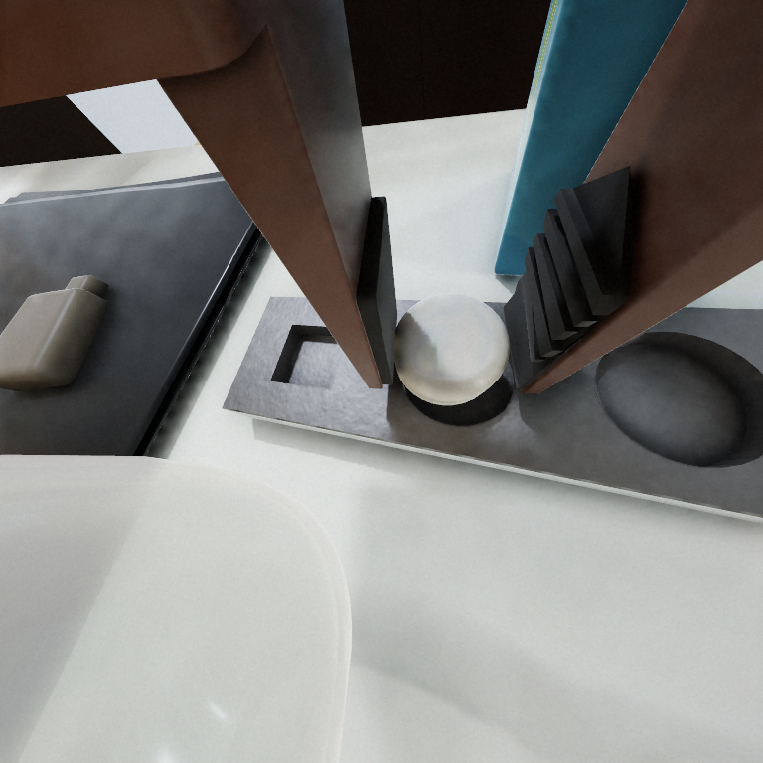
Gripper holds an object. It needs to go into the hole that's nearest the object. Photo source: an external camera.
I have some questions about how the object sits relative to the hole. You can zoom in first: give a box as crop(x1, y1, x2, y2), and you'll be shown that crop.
crop(320, 240, 570, 490)
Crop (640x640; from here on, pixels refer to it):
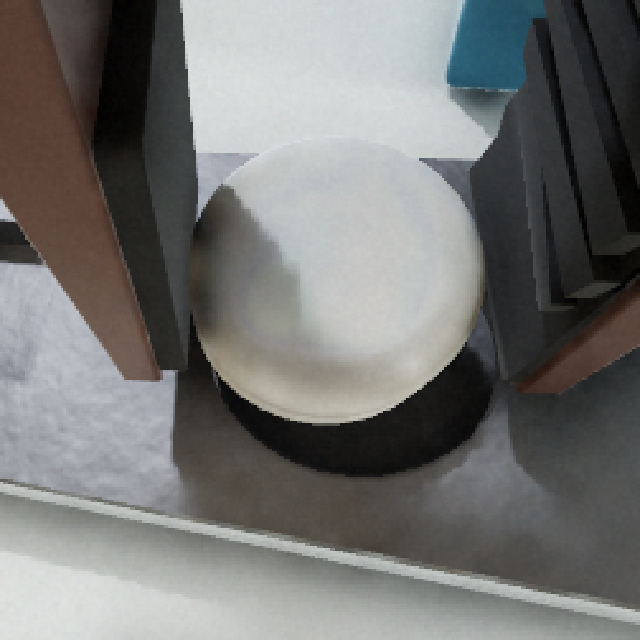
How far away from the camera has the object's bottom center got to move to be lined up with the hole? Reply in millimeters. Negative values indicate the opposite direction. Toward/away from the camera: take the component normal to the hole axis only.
-2.5
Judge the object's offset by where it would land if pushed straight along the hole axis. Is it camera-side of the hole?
No.
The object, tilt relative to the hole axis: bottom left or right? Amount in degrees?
6.4° left
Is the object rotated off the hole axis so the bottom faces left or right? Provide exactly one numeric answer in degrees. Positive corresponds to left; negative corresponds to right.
+6.4
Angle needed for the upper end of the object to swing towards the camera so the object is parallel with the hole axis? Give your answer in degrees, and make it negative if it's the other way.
-7.2
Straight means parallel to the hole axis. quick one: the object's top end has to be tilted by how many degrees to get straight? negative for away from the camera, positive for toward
-7.2°
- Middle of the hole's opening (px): (351, 331)
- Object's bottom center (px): (319, 297)
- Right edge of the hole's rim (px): (513, 342)
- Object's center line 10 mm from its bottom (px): (330, 267)
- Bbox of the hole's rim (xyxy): [208, 208, 512, 476]
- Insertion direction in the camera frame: [0.22, 0.36, 0.91]
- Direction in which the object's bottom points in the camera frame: [0.14, 0.23, 0.96]
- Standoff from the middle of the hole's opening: 3.9 mm
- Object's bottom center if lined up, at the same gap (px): (353, 318)
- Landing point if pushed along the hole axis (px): (318, 311)
